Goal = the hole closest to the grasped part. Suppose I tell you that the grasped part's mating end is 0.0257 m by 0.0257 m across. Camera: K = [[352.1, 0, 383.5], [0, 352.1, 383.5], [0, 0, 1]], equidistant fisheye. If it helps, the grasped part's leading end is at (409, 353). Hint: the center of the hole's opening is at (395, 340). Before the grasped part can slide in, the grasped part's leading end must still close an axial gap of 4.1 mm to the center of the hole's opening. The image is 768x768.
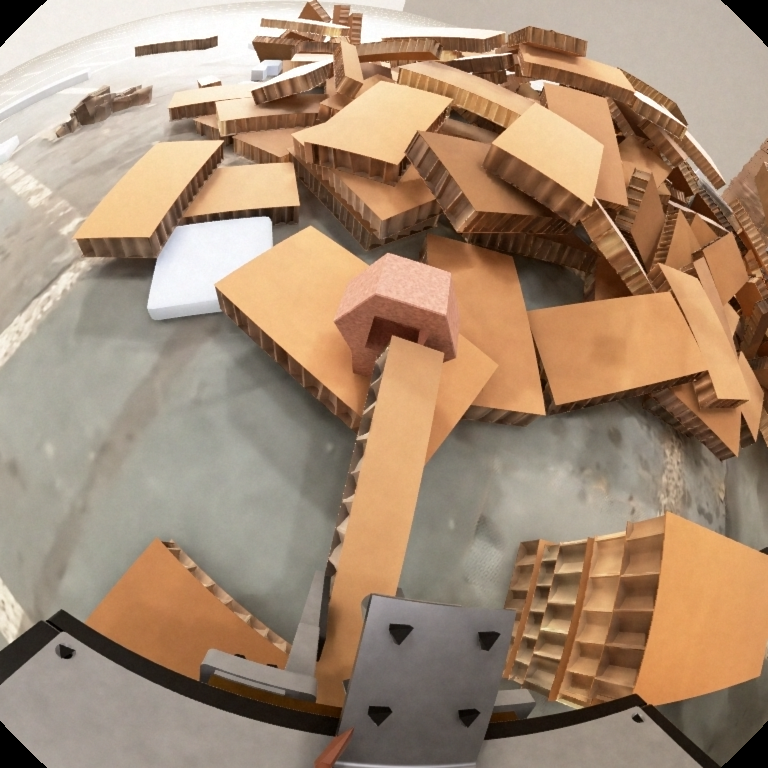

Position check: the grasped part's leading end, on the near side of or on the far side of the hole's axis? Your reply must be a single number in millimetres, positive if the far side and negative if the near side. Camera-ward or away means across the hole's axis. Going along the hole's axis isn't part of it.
+3.0
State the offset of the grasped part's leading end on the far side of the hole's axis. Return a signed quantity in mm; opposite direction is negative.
+3.0
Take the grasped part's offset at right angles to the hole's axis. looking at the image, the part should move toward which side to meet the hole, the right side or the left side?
the left side
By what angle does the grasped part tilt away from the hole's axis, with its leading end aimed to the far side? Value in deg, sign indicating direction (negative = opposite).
-10
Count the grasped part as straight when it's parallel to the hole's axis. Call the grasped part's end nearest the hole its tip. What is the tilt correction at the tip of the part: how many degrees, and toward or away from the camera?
10° away from the camera
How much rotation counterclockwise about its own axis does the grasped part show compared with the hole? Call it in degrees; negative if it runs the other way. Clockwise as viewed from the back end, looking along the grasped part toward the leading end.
-6
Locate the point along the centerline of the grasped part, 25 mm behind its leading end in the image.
(398, 402)
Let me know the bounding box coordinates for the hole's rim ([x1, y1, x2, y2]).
[364, 315, 430, 361]
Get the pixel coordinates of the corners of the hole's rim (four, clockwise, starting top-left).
(374, 315), (430, 332), (414, 361), (364, 347)
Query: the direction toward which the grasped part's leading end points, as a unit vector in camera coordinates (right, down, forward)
[0.21, -0.92, 0.32]
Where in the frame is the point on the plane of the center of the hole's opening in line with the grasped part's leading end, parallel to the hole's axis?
(410, 347)
